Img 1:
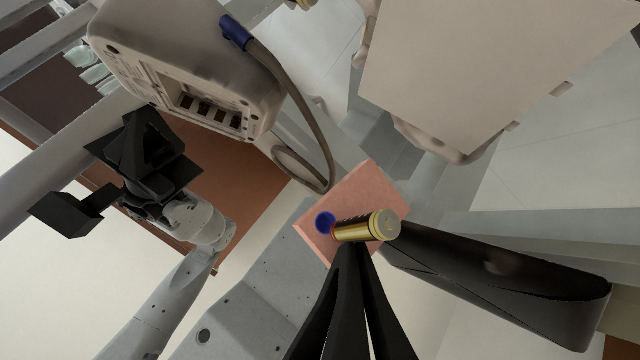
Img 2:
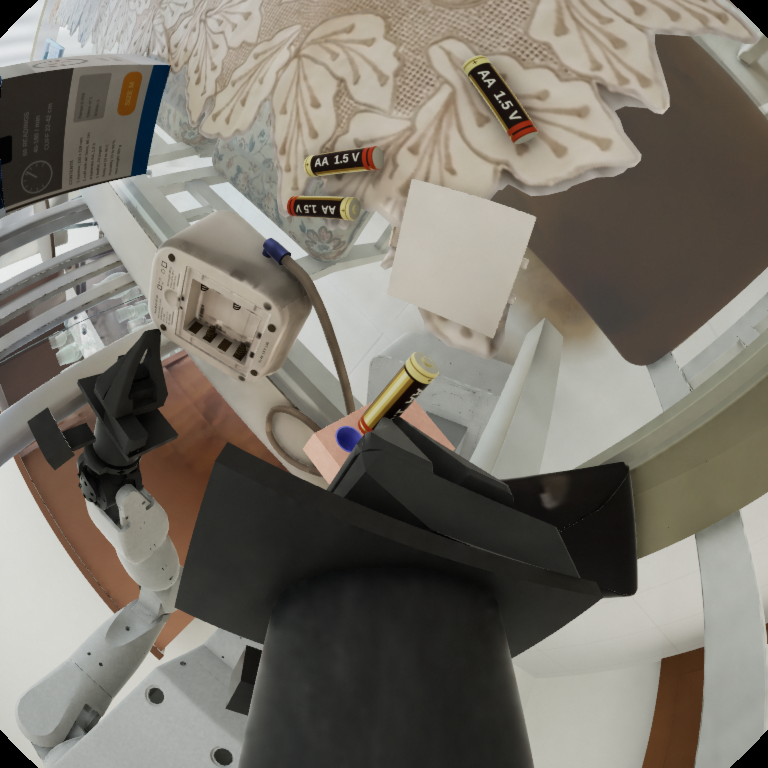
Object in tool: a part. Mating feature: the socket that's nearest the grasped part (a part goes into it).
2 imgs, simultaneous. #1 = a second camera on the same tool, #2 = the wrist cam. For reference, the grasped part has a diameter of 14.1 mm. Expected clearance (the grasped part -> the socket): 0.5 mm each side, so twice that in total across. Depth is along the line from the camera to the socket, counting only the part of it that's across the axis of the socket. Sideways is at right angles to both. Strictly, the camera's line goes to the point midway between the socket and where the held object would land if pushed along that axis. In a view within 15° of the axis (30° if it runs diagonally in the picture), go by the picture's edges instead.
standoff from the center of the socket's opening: 2.20 cm
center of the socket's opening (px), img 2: [349, 439]
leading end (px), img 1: [339, 231]

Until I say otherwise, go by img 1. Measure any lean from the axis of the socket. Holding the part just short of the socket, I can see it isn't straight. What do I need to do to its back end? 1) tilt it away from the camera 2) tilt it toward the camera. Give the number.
2

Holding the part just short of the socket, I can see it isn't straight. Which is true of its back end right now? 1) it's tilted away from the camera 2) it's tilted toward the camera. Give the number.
1
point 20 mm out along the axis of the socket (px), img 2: [365, 421]
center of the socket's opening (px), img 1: [325, 222]
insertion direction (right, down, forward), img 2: [-0.49, 0.58, 0.65]
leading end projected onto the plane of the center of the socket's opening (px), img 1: [326, 230]

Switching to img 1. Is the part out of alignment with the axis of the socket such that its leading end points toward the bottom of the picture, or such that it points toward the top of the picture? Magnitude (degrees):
7 degrees down

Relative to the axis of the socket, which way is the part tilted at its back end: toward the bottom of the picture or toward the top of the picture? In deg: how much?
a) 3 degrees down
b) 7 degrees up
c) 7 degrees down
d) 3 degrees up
b

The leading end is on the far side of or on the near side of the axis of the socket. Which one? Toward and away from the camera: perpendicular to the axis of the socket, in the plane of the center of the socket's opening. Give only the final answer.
far side

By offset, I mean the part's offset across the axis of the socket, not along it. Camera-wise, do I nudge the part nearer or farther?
nearer
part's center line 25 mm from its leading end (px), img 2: [396, 397]
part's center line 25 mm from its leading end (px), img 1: [360, 228]
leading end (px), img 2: [369, 428]
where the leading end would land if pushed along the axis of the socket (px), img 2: [350, 448]
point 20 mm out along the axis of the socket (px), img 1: [336, 222]
